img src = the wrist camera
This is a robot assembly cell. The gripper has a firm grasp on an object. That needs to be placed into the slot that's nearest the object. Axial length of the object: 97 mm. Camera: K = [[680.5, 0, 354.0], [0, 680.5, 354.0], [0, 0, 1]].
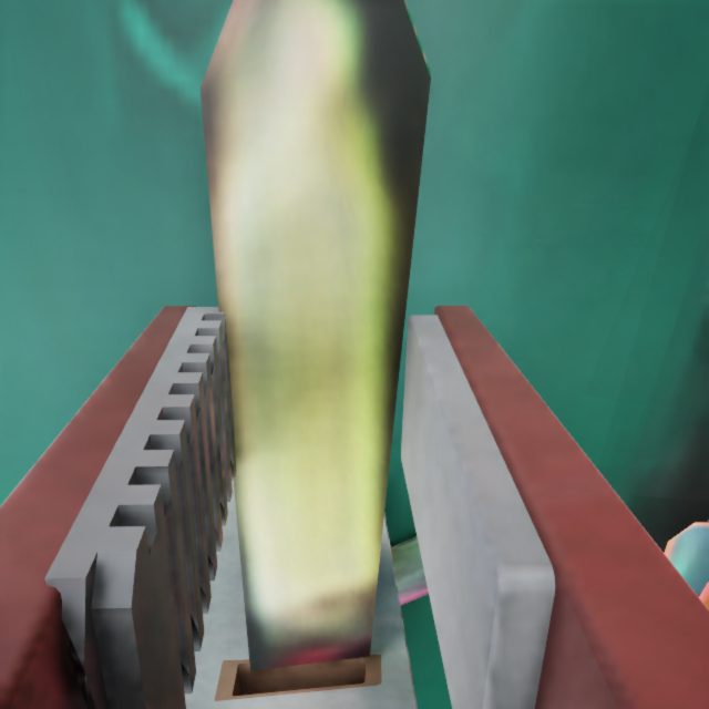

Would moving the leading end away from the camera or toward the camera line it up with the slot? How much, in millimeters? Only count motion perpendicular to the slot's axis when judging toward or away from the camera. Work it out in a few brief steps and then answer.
Leading end at (311, 654), slot at (301, 676)
Gap along the axis ≈ 1.5 mm
Pushed straight in, it lands at (311, 661)
Its miss has a component of 15.0 px away from the camera
Scale that way ≈ 5.71 px/mm
Offset = 15.0 / 5.71 = 2.6 mm
Answer: 2.6 mm toward
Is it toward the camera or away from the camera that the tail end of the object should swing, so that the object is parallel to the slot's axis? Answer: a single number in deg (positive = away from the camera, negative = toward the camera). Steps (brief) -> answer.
If it were straight, the object would be seen about 40° from end-on
It's seen about 34° from end-on
Its tail end leans 40 - 34 = 6° toward the camera, so its leading end points away from the camera
Answer: 6
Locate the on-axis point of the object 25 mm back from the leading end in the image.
(311, 537)
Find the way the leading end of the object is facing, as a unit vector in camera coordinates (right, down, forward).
[-0.03, 0.85, 0.53]
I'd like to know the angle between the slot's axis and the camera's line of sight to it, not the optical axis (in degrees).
38
